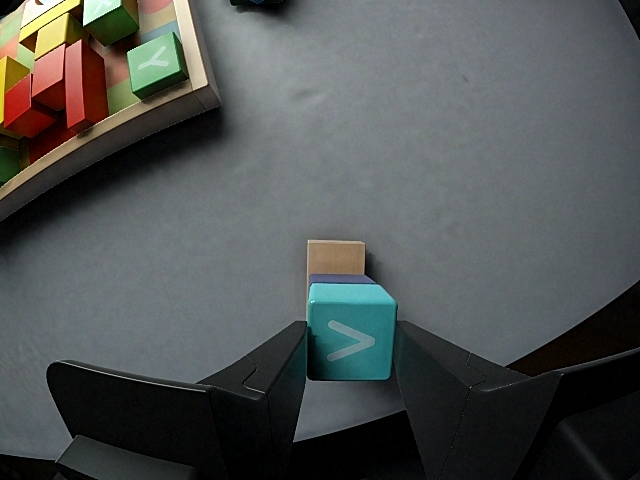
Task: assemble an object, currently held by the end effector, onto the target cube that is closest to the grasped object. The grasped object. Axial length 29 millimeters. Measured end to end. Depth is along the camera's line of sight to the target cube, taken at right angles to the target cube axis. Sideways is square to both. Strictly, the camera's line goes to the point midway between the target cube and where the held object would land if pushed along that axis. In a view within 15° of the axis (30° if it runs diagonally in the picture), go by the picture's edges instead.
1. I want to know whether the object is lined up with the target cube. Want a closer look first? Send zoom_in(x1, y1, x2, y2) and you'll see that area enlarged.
zoom_in(270, 250, 400, 380)
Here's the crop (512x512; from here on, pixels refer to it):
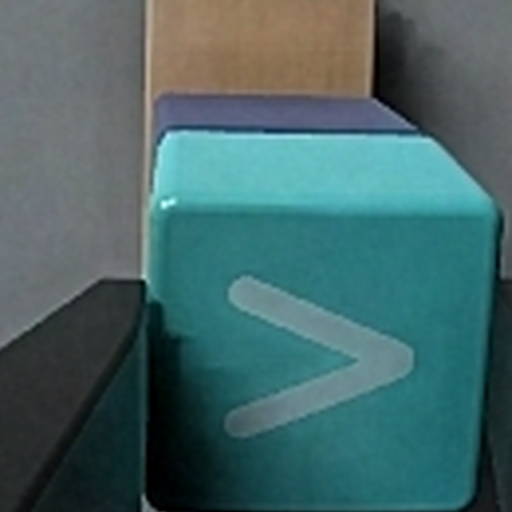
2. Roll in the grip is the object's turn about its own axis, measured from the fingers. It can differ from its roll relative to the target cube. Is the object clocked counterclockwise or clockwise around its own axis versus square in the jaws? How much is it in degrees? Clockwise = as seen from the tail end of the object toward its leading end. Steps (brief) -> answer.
Across its leading end, its midline runs from [155, 264] to [433, 268]
Square in the fingers, that would run from [155, 266] to [433, 266]
So it's rolled about 1° clockwise
So: 1° clockwise
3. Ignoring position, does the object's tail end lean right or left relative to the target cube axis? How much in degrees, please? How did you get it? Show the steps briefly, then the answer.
Leading end at [295, 267]
20 mm back along its center line: [312, 330]
If it were straight, that would be at [323, 325]
The difference has a component of 12.3 px left
At about 11.21 px/mm, that's 12.3 / 11.21 = 1.1 mm
Its tail end leans asin(1.1 / 20) = 3° that way, so its leading end points right
So: 3° left
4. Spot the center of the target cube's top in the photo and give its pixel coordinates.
[291, 263]
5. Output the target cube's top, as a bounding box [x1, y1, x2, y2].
[150, 125, 433, 390]
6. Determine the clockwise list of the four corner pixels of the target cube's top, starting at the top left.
[157, 125], [433, 130], [416, 389], [150, 390]
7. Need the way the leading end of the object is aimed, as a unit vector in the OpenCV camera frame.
[0.00, -0.05, 1.00]
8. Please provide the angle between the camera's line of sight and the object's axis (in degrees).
17
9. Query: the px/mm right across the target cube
9.4
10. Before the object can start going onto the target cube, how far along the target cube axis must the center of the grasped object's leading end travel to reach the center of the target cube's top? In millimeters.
3.0 mm
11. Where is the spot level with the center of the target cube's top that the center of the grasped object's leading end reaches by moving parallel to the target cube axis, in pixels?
[292, 260]
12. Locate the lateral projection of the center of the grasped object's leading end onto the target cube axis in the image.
[295, 271]
